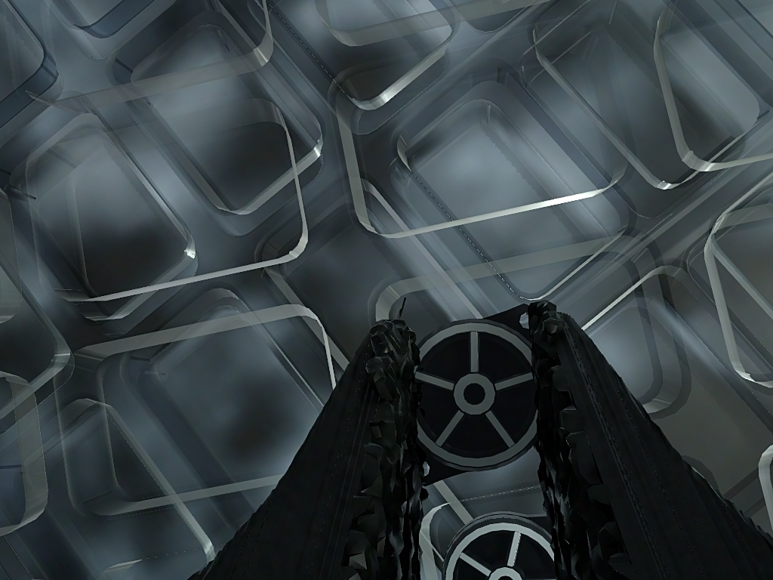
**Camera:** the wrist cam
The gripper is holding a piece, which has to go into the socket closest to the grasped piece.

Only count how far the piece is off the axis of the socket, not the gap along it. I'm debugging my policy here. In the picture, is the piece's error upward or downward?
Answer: Downward
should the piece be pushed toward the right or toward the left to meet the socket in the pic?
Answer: toward the right
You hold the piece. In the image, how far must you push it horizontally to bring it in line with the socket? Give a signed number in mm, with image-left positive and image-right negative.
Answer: -7.1 mm
